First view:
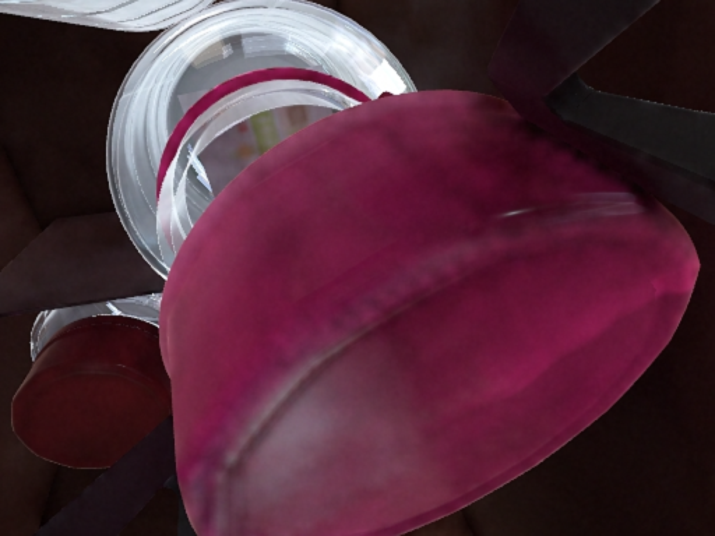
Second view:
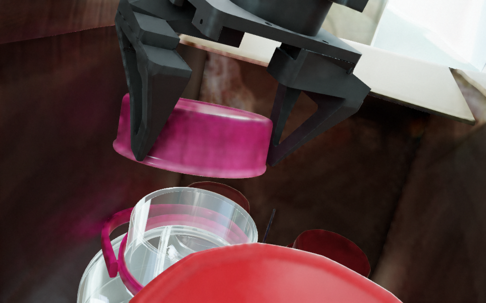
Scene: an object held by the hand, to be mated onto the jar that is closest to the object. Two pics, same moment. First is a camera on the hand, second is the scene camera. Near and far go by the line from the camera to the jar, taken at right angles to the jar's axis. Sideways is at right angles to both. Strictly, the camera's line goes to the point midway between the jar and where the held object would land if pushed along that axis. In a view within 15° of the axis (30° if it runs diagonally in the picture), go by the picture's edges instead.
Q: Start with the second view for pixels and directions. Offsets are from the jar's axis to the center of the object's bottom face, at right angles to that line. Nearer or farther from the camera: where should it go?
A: nearer
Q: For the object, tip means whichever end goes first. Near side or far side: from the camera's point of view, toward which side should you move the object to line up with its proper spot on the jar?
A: Near side
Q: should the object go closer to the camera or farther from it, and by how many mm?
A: closer to the camera, 4.3 mm
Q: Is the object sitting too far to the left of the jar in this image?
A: Yes
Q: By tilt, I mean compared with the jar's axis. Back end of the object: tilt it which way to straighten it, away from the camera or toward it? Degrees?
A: Toward the camera, 15°
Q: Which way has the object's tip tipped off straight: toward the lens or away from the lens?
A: Toward the lens, by 15°.
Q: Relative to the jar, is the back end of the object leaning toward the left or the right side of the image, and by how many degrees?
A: Toward the left side, 3 degrees
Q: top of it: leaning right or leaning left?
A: left
